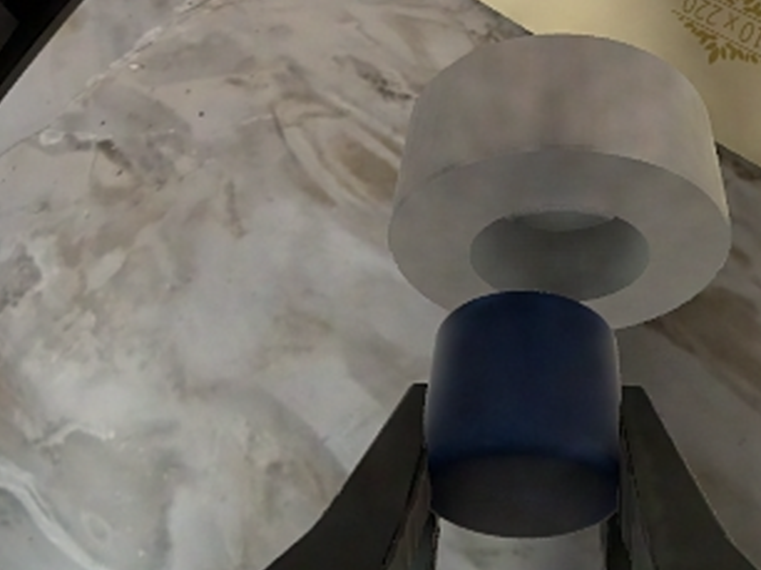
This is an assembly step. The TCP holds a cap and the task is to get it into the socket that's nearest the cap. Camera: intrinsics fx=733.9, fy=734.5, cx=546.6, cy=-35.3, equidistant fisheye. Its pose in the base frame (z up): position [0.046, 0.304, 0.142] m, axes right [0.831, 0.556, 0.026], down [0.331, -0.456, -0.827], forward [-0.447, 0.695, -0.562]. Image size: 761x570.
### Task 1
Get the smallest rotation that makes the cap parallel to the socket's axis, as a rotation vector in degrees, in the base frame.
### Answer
[12, 8, 0]
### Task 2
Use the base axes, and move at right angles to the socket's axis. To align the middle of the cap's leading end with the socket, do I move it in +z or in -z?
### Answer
+z
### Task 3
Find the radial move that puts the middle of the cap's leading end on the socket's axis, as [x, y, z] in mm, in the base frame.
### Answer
[4.0, 2.6, 2.9]
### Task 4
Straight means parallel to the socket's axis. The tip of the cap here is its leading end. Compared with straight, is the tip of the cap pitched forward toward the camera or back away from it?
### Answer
The tip is pitched back away from the camera.
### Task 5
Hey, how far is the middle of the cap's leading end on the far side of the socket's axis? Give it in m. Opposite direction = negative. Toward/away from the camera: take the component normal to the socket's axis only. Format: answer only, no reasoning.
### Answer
0.0028
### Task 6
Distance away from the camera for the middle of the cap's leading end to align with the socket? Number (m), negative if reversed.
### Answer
-0.0028
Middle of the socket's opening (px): (559, 259)
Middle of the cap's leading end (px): (525, 351)
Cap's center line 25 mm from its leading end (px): (520, 498)
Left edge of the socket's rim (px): (469, 257)
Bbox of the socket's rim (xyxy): [469, 206, 649, 303]
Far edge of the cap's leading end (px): (526, 402)
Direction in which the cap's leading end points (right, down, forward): [0.00, -0.34, 0.94]
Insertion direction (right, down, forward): [0.01, -0.56, 0.83]
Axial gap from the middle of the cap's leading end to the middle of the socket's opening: 0.0145 m
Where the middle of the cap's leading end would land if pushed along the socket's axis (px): (528, 268)
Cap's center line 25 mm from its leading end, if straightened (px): (520, 515)
